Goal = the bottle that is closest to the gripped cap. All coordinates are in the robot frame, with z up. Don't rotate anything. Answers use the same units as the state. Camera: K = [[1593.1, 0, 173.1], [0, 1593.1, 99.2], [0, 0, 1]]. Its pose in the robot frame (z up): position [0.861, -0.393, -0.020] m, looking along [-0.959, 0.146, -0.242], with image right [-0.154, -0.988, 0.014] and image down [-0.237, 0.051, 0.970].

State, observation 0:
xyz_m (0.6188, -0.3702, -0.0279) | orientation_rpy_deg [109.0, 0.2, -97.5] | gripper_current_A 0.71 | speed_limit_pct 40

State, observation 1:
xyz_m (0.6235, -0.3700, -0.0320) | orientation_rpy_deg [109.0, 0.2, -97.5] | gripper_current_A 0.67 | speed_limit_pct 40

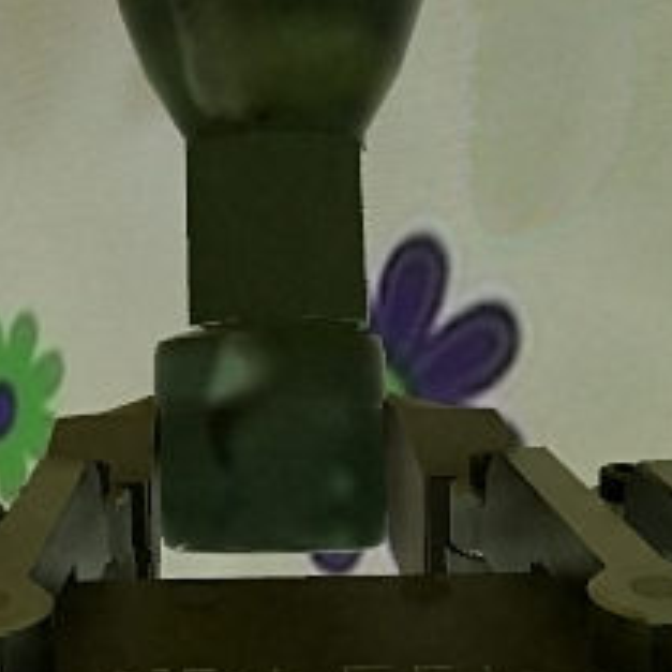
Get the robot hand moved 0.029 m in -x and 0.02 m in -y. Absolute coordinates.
(0.5945, -0.3900, -0.0320)
